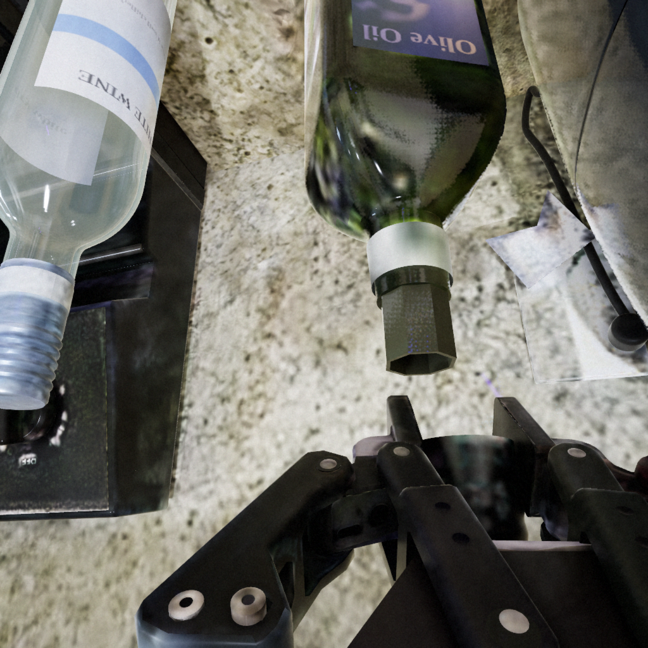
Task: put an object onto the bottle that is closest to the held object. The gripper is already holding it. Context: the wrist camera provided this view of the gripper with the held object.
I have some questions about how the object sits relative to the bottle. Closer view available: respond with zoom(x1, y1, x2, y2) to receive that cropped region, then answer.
zoom(330, 270, 570, 510)
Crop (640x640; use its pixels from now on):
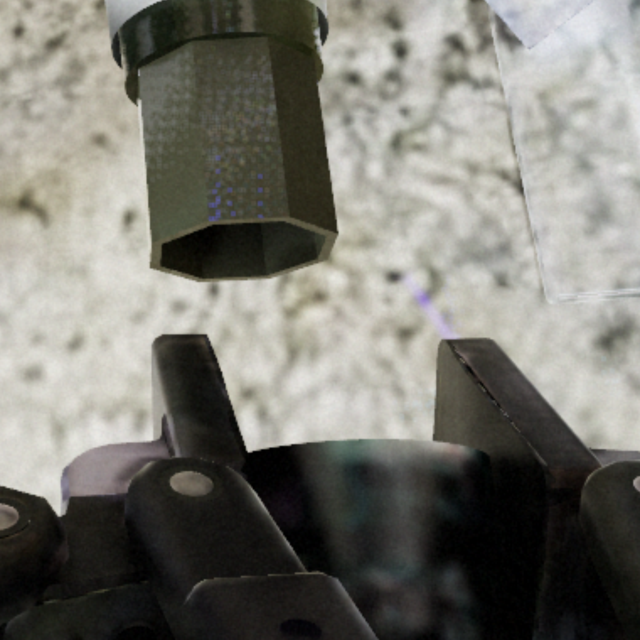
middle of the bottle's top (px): x=241, y=251
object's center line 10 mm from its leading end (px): x=360, y=556
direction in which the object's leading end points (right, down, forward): [0.01, -0.91, 0.42]
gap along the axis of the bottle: 29.8 mm
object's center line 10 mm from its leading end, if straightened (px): x=362, y=556
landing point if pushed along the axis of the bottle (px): x=318, y=227
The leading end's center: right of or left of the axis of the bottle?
right
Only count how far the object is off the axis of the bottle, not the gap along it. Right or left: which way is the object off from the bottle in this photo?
It's off to the right.
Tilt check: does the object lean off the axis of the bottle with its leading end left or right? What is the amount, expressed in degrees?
1° right
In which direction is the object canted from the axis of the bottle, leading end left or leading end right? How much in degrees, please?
1° right
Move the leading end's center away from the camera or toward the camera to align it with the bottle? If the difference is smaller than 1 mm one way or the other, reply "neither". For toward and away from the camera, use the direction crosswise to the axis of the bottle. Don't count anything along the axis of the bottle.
away
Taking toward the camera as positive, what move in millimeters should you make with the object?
-6.4 mm
